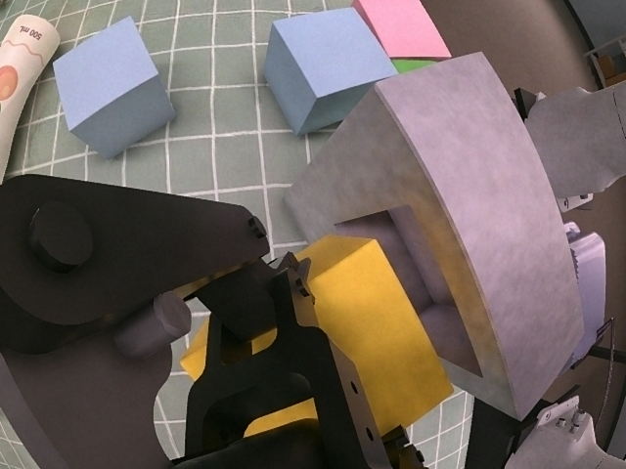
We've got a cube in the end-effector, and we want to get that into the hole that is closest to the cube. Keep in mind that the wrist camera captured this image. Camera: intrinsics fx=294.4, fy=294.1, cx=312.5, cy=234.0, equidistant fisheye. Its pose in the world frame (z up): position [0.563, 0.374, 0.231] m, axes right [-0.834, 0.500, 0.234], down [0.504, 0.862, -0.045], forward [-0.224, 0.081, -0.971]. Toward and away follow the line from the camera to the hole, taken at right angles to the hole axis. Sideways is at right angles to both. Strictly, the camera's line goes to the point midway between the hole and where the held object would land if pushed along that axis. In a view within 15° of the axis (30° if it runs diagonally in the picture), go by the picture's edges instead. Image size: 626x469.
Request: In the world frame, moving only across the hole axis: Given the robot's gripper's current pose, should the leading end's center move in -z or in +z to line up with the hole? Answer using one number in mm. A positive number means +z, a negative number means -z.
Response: 5.8
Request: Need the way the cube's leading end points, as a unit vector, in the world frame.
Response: [-0.99, -0.02, 0.11]
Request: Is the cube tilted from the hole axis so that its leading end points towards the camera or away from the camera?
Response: Towards
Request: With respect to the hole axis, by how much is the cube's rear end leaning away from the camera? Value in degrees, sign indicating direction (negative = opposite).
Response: 6
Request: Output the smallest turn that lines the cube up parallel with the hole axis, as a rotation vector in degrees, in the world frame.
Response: [0, -6, -1]
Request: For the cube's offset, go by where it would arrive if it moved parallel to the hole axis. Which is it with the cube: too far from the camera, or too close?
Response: Too far from the camera, 6.6 mm.
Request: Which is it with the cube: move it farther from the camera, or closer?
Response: Move it closer to the camera, 6.6 mm.
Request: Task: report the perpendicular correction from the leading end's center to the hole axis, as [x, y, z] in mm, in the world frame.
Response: [0.0, -3.2, 5.8]
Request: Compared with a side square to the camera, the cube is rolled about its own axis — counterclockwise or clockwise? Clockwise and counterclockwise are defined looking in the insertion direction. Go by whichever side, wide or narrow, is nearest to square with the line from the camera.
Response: Clockwise
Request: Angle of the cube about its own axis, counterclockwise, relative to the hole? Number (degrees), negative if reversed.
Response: -1
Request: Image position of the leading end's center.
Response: (385, 303)
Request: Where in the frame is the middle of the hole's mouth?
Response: (400, 290)
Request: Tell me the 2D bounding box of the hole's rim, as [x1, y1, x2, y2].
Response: [333, 203, 485, 379]
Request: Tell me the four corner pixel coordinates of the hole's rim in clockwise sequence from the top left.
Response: (333, 224), (409, 203), (485, 379), (395, 334)
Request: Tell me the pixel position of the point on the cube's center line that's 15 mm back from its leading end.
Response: (357, 322)
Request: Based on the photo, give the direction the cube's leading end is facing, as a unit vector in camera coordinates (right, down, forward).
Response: [0.84, -0.53, 0.12]
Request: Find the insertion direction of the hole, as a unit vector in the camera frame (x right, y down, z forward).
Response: [0.83, -0.50, 0.22]
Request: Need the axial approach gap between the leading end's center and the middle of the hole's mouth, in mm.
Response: 6.6
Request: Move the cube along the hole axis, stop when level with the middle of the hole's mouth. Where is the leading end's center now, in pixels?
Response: (396, 295)
